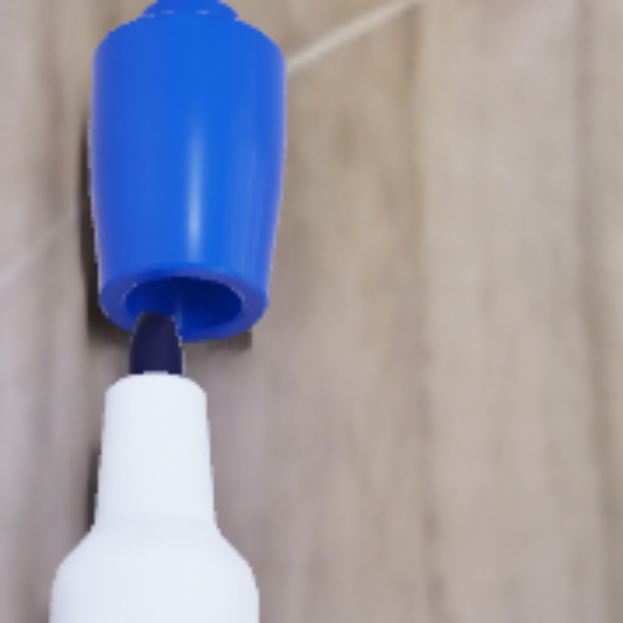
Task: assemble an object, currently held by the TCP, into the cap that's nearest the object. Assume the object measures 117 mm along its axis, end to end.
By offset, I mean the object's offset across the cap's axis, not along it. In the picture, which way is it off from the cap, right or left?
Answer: left
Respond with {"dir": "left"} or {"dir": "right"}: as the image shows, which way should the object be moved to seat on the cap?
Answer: {"dir": "right"}
